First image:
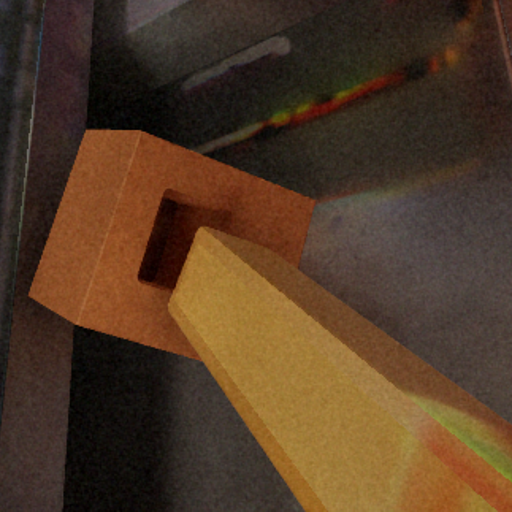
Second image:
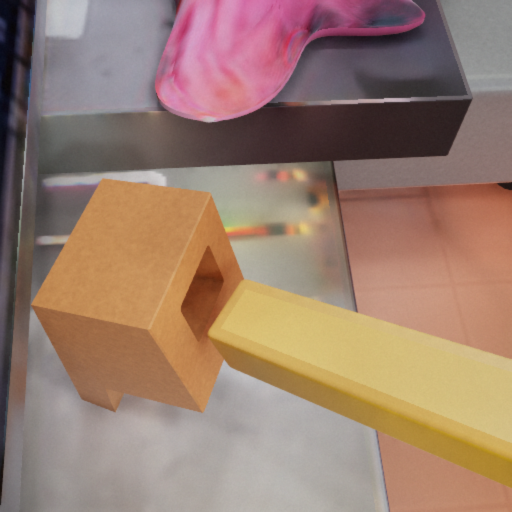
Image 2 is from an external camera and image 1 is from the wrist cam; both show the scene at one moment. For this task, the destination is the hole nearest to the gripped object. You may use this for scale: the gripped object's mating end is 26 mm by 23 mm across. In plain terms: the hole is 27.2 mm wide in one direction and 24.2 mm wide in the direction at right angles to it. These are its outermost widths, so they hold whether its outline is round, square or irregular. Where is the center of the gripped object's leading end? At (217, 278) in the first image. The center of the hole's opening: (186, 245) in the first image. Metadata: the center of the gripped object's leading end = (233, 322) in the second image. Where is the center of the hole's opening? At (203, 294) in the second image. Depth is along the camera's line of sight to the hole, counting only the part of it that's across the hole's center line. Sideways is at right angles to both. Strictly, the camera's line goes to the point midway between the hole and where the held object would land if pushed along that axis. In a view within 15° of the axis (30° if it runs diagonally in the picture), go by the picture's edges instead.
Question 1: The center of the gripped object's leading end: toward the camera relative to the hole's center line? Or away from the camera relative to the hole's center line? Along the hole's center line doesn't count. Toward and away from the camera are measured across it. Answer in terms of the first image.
away

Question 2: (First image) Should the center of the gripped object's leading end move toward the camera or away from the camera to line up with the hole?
toward

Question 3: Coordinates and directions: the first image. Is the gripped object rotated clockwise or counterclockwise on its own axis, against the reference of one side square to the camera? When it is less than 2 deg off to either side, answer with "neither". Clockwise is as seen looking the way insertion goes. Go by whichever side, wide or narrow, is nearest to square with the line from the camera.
counterclockwise

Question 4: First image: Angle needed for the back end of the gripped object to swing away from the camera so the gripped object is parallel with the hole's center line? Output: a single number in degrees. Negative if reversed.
8
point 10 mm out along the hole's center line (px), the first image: (203, 250)
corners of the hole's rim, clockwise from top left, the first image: (165, 186), (233, 212), (207, 304), (135, 281)
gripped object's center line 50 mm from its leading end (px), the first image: (291, 353)
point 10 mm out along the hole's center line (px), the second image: (229, 298)
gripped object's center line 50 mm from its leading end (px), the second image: (361, 369)
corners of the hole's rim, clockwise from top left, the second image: (208, 243), (224, 280), (198, 343), (179, 309)
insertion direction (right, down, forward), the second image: [-0.93, -0.15, 0.34]
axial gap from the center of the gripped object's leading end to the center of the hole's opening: 1.24 cm
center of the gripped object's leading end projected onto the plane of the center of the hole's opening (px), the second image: (201, 316)
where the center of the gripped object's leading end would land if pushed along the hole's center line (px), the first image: (196, 271)

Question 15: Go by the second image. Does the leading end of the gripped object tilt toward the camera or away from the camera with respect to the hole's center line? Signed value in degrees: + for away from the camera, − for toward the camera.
12

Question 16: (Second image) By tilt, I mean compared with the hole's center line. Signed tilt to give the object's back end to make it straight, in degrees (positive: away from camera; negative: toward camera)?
+12°
